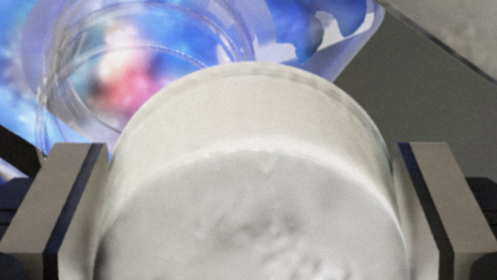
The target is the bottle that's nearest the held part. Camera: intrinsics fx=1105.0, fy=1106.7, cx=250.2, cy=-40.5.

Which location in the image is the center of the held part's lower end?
(250, 193)

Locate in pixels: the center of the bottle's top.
(141, 138)

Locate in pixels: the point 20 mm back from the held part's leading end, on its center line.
(251, 276)

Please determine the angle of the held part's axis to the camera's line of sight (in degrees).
30.0°

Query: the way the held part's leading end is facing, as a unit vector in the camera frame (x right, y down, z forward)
[-0.01, -0.31, 0.95]

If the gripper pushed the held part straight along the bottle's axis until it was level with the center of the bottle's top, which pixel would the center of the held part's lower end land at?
(248, 135)

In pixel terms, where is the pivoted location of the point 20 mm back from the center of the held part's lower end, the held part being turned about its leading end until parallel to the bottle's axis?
(252, 269)

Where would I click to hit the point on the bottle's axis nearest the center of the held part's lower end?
(130, 197)

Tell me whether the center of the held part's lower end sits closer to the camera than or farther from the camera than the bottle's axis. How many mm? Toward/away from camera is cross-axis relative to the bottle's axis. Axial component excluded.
closer, 1.9 mm

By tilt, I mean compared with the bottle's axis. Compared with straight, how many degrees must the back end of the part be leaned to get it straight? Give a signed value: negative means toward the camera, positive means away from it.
-2.5°

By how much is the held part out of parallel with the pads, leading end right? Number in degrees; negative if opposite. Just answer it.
-0.9
